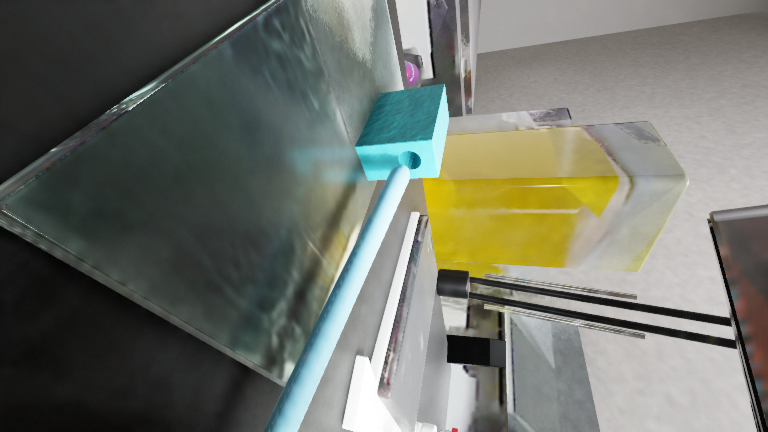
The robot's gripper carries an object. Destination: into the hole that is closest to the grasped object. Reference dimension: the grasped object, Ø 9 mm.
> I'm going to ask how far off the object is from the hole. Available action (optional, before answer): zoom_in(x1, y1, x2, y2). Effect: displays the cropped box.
zoom_in(360, 120, 460, 220)
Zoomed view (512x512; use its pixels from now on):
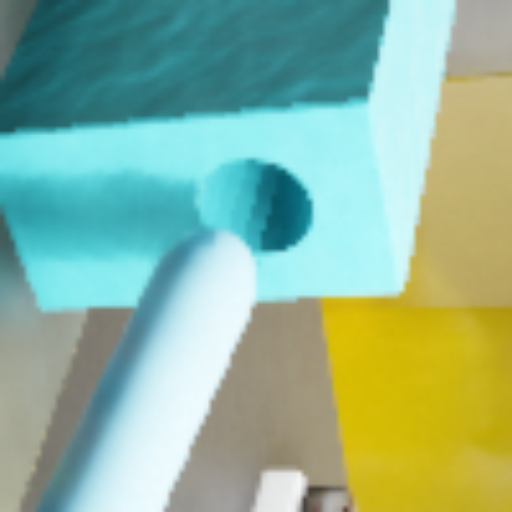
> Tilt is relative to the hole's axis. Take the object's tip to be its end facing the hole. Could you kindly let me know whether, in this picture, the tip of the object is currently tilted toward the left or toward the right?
The tip is tilted toward the right.
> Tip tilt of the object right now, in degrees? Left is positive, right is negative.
-6°
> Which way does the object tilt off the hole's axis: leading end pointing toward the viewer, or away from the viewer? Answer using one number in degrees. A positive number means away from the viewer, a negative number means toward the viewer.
-3
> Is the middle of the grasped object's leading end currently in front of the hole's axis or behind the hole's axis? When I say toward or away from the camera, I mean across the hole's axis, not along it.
behind
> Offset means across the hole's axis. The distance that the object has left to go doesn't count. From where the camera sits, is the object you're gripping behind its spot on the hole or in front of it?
Behind
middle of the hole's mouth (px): (255, 207)
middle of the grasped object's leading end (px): (216, 257)
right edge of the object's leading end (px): (258, 273)
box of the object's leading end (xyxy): [175, 223, 258, 291]
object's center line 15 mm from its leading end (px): (160, 376)
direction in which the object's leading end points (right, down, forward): [0.34, -0.74, 0.58]
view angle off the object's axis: 45°
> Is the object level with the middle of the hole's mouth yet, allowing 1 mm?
no
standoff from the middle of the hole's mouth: 6.6 mm
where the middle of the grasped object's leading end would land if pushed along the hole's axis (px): (230, 210)
